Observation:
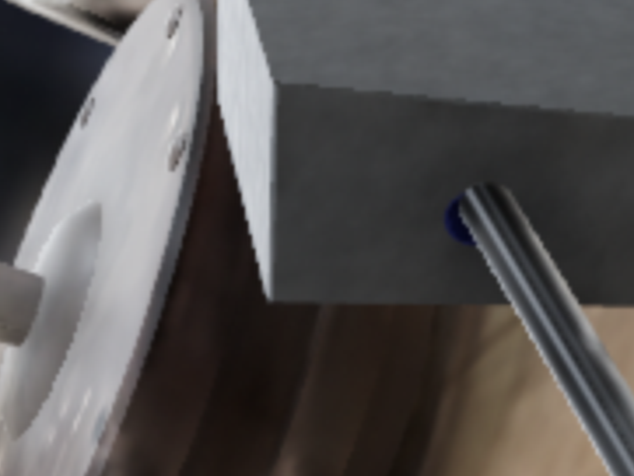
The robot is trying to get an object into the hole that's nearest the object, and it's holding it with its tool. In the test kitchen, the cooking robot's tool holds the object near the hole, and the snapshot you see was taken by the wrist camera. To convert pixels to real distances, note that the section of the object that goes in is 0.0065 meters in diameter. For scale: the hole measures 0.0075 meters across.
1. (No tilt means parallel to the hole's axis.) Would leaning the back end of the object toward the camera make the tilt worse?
No

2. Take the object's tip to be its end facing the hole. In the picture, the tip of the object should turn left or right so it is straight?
right

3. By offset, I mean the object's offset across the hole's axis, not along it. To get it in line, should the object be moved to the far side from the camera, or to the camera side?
To the far side from the camera, 7.1 mm.

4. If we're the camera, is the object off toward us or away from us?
toward us
